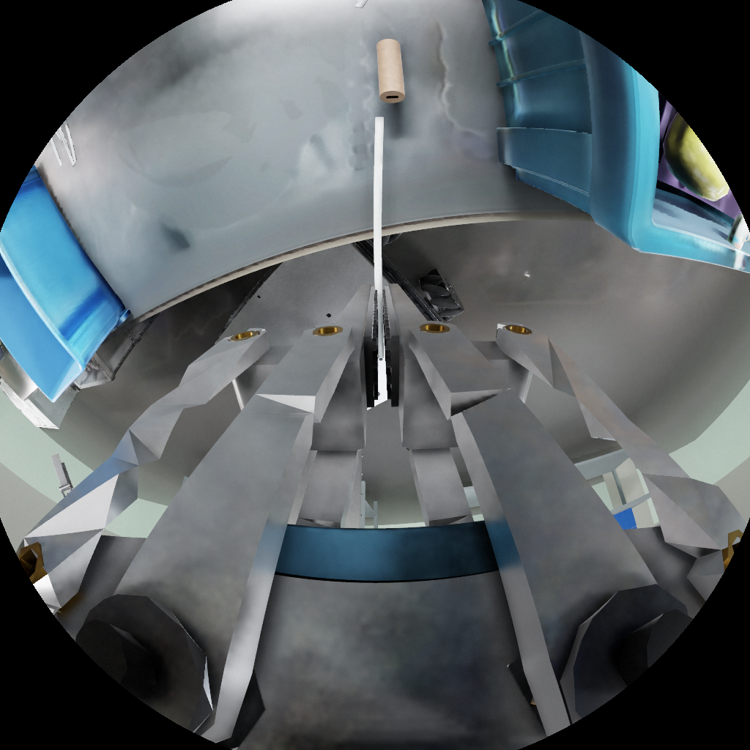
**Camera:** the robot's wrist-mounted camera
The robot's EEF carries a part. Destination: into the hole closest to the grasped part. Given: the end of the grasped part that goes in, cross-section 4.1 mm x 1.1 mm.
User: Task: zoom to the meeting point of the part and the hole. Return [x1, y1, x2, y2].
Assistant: [330, 80, 430, 180]
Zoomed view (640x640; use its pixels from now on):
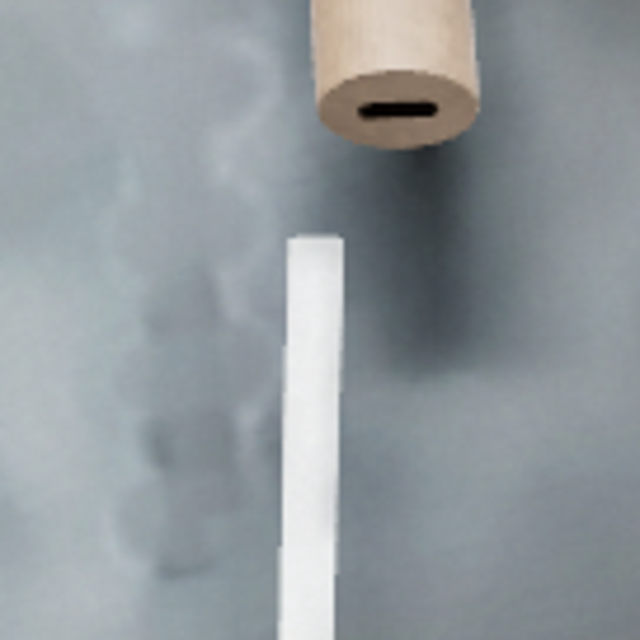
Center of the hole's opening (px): (398, 110)
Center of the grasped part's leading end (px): (316, 238)
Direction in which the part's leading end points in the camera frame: [-0.01, -0.79, -0.61]
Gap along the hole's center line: 8 mm
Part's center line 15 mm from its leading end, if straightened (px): (324, 420)
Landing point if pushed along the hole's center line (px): (311, 145)
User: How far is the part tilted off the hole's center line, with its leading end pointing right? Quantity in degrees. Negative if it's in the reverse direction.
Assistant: 2
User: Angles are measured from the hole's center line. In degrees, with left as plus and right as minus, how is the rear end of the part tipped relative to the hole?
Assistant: +2°
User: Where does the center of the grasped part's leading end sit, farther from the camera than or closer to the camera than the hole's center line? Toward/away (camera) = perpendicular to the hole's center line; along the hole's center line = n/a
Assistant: Farther
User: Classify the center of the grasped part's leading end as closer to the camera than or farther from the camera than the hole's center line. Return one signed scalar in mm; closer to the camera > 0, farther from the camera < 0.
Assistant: -4
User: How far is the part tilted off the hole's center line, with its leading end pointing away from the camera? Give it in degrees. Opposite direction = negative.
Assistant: -16
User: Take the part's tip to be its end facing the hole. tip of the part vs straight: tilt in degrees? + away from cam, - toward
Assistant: -16°
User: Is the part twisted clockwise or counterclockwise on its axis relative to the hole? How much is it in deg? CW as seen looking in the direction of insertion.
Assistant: Can't tell exactly from this view: probably between 24 deg clockwise and 11 deg counterclockwise. A closer look or another angle would help.
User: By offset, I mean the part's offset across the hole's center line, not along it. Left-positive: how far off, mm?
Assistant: 6 mm
